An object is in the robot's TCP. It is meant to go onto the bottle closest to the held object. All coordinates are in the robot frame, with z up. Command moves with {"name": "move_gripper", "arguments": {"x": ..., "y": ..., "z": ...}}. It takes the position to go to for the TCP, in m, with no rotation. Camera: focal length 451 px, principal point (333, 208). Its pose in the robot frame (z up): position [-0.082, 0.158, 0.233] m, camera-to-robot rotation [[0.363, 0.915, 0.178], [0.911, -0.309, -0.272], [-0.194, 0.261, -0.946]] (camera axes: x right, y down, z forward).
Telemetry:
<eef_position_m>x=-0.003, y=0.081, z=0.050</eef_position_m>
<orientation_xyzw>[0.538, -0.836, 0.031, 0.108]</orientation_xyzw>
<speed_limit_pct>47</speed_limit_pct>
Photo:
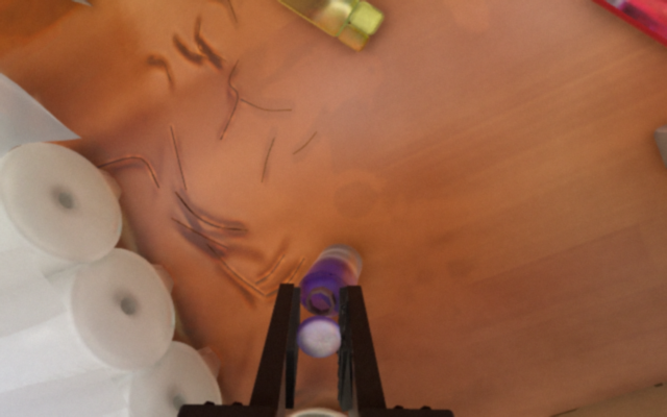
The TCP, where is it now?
x=-0.003, y=0.081, z=0.050
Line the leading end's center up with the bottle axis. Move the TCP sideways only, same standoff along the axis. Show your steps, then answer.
Now at x=-0.003, y=0.081, z=0.050
Move by x=-0.004, y=-0.003, z=0.000
x: -0.003 - 0.004 = -0.007
y: 0.081 - 0.003 = 0.078
z: 0.050 + 0.000 = 0.050
Final answer: {"name": "move_gripper", "arguments": {"x": -0.007, "y": 0.078, "z": 0.050}}
